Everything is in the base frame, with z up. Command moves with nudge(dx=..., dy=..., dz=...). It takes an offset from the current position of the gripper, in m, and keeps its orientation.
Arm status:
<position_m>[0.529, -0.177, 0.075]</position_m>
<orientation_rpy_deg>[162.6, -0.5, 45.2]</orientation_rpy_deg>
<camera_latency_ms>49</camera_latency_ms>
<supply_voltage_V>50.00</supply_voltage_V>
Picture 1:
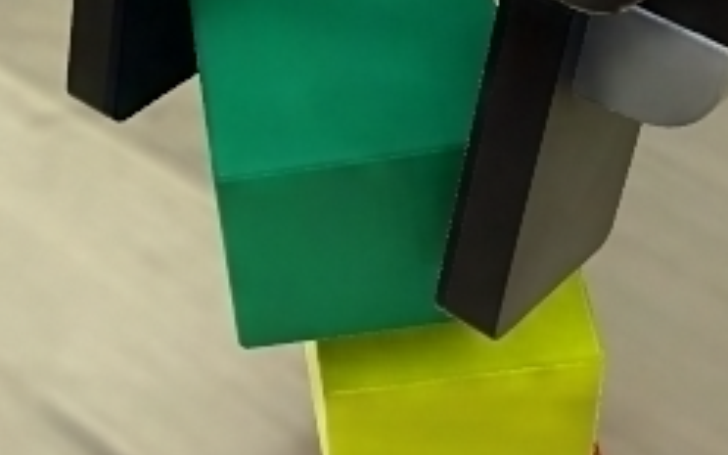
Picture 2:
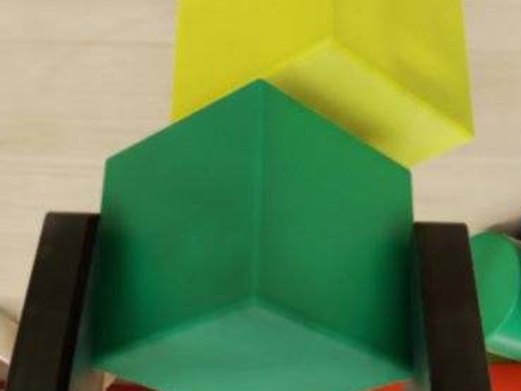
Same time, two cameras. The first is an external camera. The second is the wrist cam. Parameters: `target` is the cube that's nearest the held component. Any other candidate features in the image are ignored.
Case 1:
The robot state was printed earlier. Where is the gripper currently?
[0.529, -0.177, 0.075]

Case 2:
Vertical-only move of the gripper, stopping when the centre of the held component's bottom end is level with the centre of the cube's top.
nudge(dx=0.000, dy=0.000, dz=-0.003)

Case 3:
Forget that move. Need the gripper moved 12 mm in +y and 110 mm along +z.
nudge(dx=0.000, dy=0.012, dz=0.110)

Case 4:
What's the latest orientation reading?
[162.6, -0.5, 45.2]
